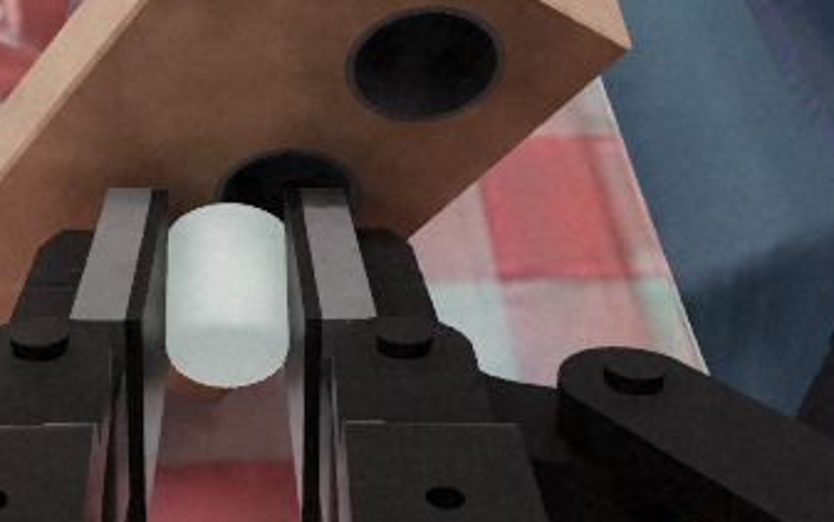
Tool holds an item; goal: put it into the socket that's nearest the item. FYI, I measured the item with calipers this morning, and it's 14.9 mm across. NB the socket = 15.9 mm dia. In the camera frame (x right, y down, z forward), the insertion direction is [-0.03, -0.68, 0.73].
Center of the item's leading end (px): (229, 242)
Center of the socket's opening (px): (287, 198)
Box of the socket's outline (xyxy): [222, 154, 353, 240]
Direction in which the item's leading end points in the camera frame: [-0.01, -0.68, 0.73]
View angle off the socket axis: 49.5 degrees
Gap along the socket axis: 5.1 mm
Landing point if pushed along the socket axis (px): (228, 209)
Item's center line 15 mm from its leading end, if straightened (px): (230, 349)

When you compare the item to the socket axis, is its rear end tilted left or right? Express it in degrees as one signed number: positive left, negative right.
+1.4

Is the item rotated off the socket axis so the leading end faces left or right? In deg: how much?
Right, 1.4 degrees

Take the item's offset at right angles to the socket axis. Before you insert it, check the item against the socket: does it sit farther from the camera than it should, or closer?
Farther

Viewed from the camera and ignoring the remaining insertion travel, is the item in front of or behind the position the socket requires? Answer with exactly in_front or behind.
behind

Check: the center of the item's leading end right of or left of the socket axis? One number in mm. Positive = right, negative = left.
-7.2
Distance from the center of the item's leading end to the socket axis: 7.4 mm
